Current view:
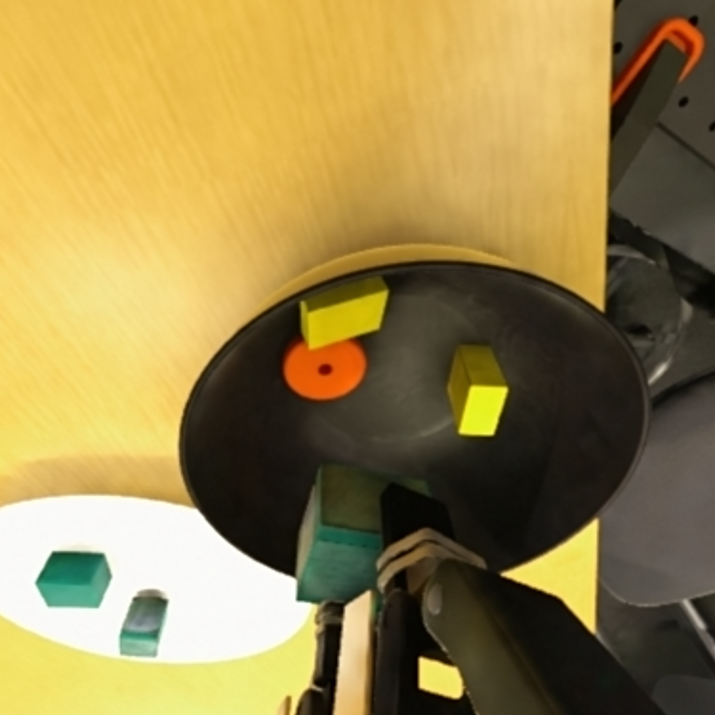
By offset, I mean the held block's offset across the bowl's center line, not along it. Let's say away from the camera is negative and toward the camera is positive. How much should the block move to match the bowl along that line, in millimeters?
+3.4 mm
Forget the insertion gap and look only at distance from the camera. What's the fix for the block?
Move it toward the camera.
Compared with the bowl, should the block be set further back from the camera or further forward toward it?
Further forward
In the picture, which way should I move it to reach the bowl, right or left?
right
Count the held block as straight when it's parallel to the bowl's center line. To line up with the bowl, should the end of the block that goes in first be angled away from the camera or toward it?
toward
